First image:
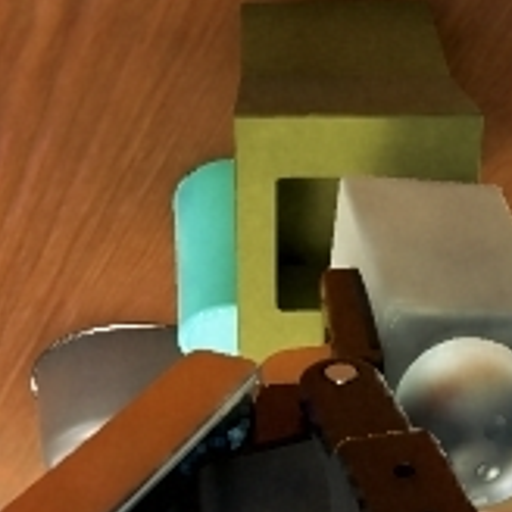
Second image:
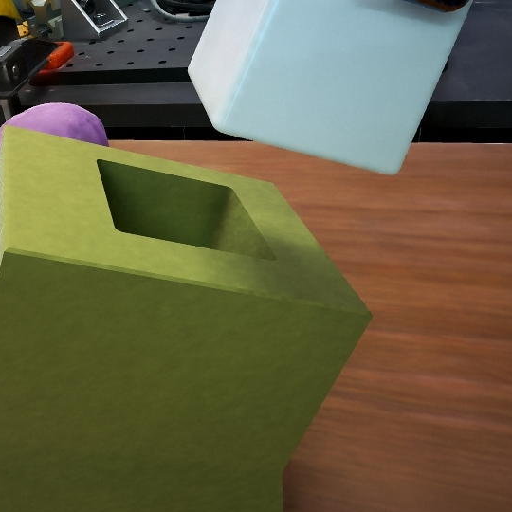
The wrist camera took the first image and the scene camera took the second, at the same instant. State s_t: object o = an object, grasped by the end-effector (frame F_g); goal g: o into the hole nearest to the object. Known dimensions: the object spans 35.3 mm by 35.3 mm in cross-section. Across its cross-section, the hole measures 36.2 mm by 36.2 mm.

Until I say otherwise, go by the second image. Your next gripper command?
Roll the object 5° anticlockwise, as seen from its tail end. Move the object 13.0 mm to the left and 7.3 mm further from the camera. Then slide it straight in.
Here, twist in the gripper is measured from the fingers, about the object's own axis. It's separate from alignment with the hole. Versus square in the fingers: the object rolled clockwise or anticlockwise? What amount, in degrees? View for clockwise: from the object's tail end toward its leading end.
clockwise, 6°
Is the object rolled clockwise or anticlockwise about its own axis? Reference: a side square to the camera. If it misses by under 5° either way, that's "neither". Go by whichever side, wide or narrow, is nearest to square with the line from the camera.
anticlockwise
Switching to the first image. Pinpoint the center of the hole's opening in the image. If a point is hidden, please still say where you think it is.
(348,246)
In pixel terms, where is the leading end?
(411,254)
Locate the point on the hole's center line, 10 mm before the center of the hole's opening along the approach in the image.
(350,261)
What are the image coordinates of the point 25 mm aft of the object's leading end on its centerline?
(429,305)
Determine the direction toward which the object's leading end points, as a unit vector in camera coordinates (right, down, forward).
[0.03, -0.29, 0.96]
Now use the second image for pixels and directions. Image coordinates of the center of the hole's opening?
(180,206)
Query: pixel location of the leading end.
(282,121)
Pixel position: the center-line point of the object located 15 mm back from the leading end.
(314,45)
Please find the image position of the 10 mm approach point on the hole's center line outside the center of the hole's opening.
(195,166)
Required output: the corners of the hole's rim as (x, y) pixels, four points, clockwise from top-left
(95,158), (231,187), (279,261), (115,230)
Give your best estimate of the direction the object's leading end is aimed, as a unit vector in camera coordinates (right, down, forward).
[-0.26, 0.82, 0.51]
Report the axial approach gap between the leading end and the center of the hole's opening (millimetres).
27.2 mm
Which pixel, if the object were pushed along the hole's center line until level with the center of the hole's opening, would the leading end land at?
(231,239)
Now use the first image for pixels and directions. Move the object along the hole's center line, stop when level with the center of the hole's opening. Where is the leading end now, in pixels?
(396,211)
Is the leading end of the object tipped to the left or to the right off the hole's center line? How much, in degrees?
left, 1°
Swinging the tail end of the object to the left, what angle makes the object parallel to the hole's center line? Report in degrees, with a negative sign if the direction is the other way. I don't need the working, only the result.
1
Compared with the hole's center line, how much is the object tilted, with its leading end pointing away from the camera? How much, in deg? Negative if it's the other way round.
-1
